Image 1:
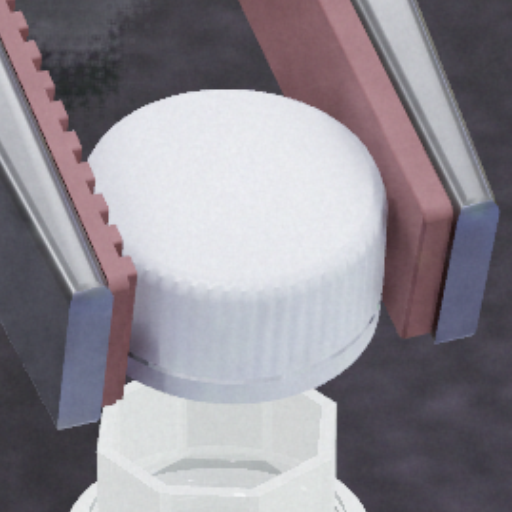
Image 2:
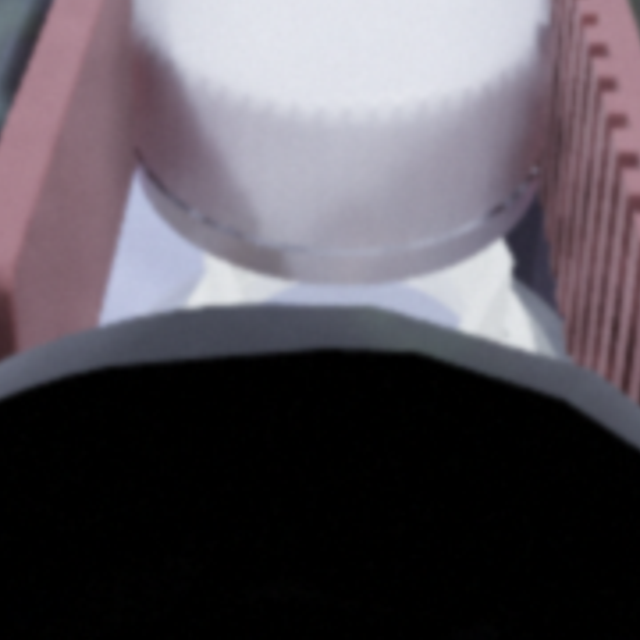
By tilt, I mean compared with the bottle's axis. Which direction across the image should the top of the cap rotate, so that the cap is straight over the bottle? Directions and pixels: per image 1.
Left

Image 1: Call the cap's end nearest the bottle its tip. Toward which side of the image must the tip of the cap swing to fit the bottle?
Right

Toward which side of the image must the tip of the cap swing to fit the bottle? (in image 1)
Right

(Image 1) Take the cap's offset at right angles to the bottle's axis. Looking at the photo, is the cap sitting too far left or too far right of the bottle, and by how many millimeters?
Too far right, 1.1 mm

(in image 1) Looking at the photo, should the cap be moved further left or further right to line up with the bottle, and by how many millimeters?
Further left, 1.1 mm

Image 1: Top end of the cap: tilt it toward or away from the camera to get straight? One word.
away

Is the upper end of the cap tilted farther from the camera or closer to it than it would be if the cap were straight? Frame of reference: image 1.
closer

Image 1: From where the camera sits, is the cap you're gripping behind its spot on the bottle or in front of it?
Behind

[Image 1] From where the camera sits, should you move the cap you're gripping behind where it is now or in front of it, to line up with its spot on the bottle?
In front
